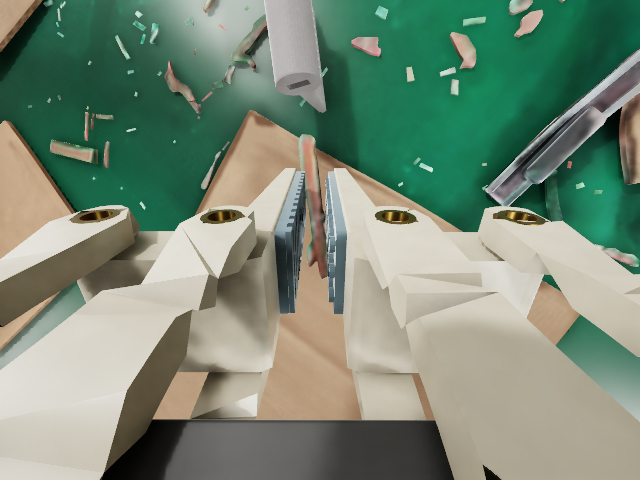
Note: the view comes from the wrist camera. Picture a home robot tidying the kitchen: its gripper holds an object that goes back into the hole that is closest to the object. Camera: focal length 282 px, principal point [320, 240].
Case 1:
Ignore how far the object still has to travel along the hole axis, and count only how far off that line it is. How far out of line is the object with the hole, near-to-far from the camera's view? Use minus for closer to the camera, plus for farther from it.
+3.8 mm
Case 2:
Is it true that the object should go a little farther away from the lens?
No
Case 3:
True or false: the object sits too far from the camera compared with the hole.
True
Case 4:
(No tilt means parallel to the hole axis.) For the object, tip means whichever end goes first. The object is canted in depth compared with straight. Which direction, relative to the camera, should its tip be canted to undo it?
Toward the camera
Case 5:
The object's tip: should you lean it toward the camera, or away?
toward
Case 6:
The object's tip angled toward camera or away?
away
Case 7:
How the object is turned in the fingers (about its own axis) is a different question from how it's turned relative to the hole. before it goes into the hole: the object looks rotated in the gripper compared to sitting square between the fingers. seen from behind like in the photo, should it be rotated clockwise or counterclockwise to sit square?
clockwise
